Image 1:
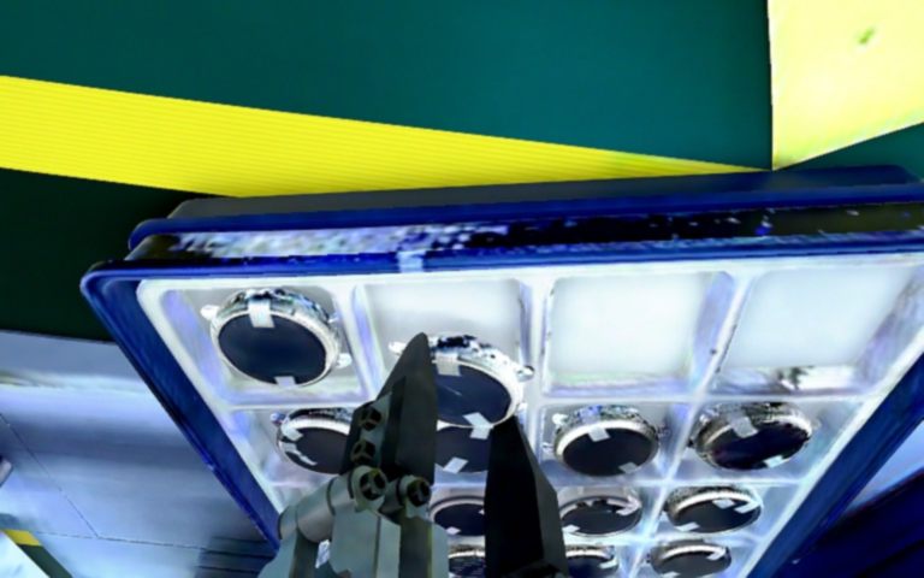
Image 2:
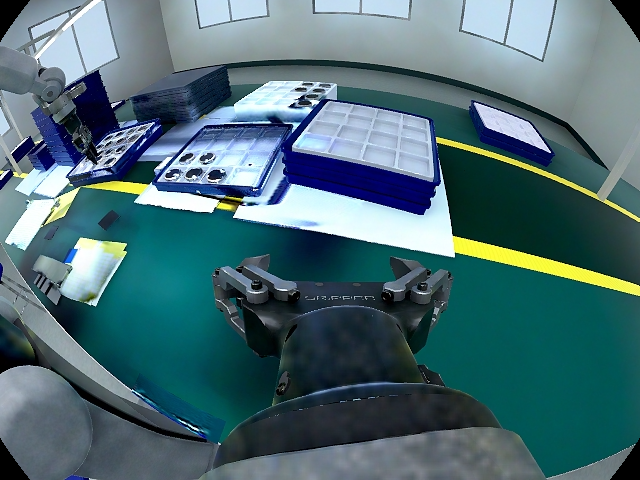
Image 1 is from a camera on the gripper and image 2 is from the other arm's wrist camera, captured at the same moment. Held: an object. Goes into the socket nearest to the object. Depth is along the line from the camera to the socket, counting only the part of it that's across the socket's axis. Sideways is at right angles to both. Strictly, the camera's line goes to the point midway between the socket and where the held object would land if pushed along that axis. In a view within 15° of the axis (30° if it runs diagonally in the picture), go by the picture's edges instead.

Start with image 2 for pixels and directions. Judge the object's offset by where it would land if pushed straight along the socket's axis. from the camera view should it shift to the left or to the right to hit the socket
to the left
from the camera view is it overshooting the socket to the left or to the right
to the right
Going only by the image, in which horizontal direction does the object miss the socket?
Rightward
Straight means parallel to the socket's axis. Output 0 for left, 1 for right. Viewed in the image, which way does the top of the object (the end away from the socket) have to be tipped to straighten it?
0
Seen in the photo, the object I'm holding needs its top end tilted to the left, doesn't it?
Yes
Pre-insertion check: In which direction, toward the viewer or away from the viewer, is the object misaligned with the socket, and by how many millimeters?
Away from the viewer, 9.8 mm
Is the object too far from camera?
Yes
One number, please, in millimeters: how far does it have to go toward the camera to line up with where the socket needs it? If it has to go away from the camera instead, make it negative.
+9.8 mm
